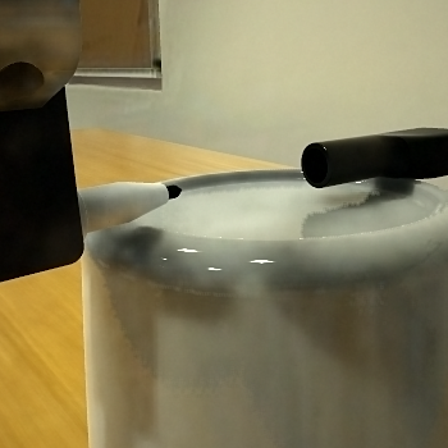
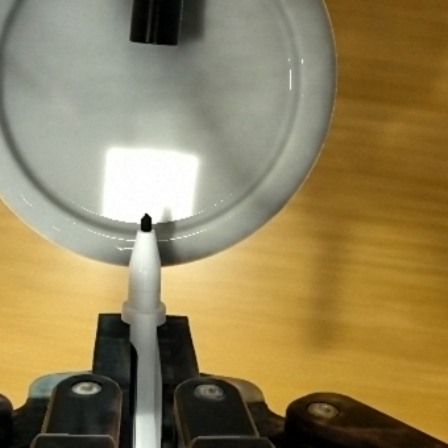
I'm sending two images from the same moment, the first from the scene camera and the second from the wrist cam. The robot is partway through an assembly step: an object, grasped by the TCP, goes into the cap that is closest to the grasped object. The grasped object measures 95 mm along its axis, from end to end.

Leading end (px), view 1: [182, 189]
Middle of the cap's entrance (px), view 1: [315, 165]
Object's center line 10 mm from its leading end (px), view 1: [134, 200]
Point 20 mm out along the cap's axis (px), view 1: [239, 178]
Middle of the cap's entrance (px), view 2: [153, 43]
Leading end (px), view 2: [146, 212]
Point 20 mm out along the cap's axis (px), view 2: [144, 144]
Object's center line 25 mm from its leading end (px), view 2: [143, 321]
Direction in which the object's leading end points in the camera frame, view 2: [0.02, -0.95, -0.32]
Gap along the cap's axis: 34 mm
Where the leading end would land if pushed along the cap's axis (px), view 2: [162, 44]
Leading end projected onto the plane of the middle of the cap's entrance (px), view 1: [320, 166]
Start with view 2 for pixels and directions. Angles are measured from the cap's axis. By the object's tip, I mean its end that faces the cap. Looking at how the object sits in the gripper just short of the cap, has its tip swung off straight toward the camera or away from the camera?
Its tip has swung 2° toward the camera.
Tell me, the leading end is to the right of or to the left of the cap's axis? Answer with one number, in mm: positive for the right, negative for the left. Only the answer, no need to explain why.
2
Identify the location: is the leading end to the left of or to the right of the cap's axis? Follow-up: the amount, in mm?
2 mm right
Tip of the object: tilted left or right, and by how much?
Left by 4°
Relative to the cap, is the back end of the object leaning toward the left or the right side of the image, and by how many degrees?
Toward the right side, 4 degrees
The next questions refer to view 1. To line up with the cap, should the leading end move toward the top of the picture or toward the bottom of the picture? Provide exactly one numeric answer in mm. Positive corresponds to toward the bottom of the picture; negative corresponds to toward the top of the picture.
0
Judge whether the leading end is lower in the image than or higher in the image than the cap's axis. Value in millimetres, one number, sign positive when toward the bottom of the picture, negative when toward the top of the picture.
0
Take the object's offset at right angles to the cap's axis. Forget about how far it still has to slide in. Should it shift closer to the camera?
No
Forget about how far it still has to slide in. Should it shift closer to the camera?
No
